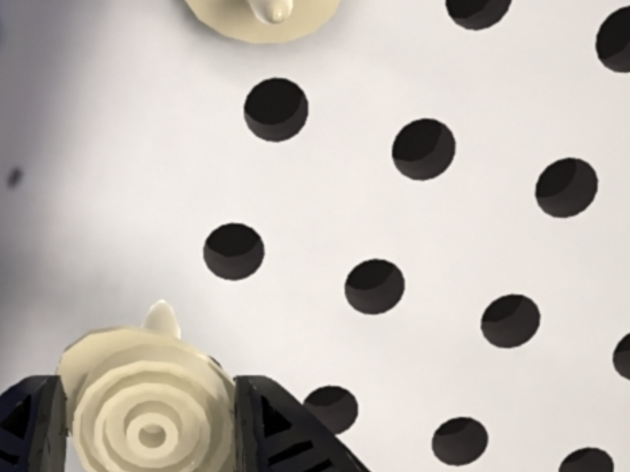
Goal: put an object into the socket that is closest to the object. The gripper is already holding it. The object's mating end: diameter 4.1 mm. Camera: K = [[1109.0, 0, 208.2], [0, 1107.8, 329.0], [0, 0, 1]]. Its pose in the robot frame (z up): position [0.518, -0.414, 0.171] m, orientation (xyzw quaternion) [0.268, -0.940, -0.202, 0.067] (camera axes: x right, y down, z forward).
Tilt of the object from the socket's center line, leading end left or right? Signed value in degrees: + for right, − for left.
0.3
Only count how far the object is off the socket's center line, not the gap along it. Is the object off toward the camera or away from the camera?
toward the camera
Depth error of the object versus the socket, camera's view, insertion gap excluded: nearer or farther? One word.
nearer
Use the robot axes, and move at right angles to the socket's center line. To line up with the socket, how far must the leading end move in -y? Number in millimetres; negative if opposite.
1
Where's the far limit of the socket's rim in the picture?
(234, 280)
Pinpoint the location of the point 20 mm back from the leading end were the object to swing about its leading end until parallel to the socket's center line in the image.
(158, 364)
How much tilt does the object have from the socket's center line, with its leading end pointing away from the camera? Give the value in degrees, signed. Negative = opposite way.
1.3
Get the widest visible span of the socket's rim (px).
62
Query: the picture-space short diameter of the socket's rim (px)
58
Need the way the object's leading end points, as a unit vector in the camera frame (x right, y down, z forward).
[-0.01, -0.40, 0.92]
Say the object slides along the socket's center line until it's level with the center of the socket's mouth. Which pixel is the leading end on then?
(166, 222)
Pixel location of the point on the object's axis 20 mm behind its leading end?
(157, 360)
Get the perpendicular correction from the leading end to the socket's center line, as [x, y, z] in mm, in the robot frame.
[-12.1, -1.4, 0.0]
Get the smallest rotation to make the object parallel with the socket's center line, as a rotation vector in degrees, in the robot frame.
[-1, -1, 0]
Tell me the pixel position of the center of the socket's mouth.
(233, 251)
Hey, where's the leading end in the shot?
(162, 299)
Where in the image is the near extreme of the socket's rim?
(233, 222)
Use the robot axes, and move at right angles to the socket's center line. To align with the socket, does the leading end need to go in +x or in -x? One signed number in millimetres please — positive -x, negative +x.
12
